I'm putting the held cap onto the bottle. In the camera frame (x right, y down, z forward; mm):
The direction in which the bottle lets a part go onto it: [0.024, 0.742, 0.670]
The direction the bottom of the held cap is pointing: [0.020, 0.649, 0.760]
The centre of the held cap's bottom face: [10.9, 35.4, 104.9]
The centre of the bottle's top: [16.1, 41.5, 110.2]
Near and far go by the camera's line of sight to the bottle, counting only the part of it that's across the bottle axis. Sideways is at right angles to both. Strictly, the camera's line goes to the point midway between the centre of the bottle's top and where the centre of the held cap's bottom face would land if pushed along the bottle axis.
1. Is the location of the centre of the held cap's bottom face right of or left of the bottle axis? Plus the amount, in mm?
5 mm left
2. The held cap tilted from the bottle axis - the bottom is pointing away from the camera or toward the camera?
away
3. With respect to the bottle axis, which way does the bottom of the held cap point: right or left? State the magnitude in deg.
2 degrees left
